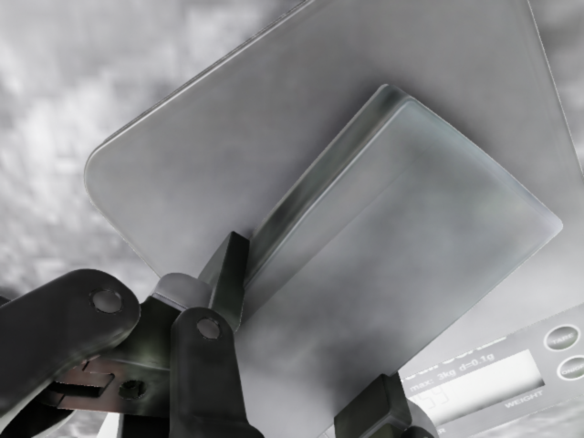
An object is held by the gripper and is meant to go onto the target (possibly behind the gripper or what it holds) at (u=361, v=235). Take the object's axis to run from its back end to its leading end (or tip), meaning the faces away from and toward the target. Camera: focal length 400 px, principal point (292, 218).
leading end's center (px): (301, 282)
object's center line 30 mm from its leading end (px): (305, 349)
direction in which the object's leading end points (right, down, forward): [-0.01, -0.43, 0.90]
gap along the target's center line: 1.4 mm
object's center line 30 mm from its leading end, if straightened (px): (305, 350)
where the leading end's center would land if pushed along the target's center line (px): (301, 279)
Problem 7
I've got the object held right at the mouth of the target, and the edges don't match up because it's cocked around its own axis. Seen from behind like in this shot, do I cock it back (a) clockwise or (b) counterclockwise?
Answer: a
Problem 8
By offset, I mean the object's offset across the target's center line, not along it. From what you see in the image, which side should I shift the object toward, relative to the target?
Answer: The right
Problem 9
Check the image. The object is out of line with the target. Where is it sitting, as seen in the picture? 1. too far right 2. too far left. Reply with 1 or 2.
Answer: 2
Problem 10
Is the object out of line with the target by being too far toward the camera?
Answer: No
